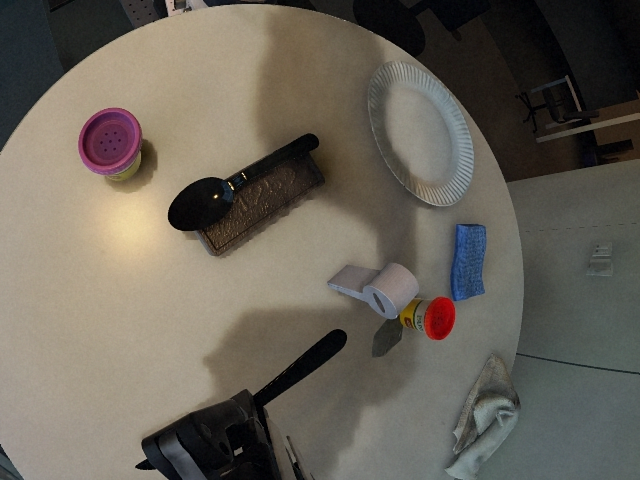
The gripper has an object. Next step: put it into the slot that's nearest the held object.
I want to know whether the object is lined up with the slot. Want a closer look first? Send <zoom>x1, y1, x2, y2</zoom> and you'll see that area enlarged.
<zoom>260, 240, 440, 420</zoom>
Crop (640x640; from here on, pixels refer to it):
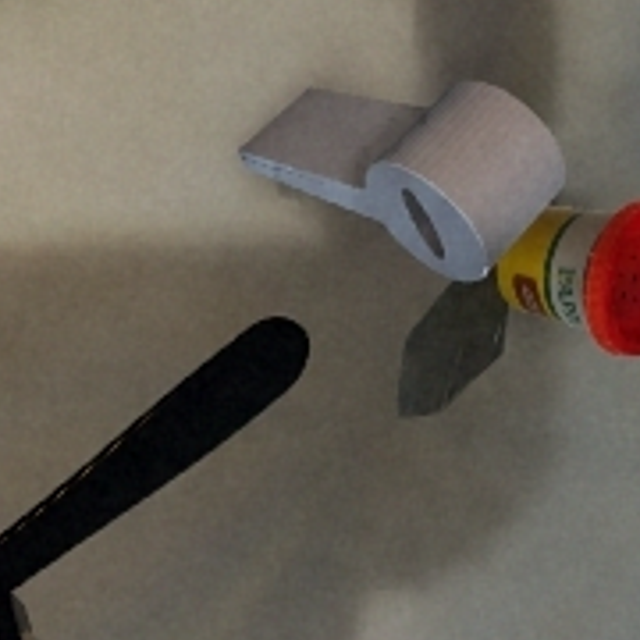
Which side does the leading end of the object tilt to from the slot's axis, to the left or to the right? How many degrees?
4 degrees right
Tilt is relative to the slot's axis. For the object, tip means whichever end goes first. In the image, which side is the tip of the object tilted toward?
Right
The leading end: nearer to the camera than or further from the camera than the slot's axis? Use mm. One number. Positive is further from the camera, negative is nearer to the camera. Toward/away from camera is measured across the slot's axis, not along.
-16.2
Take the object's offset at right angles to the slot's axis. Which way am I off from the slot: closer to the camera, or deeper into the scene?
Closer to the camera.
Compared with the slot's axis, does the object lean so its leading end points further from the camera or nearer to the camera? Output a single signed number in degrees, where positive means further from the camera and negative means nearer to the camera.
0
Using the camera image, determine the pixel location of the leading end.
(304, 331)
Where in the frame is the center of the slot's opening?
(423, 224)
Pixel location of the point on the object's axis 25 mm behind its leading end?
(210, 407)
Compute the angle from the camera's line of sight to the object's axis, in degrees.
75
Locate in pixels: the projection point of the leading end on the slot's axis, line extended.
(297, 351)
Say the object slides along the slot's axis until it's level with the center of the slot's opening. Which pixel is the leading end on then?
(437, 197)
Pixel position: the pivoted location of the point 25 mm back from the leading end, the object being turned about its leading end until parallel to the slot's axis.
(216, 413)
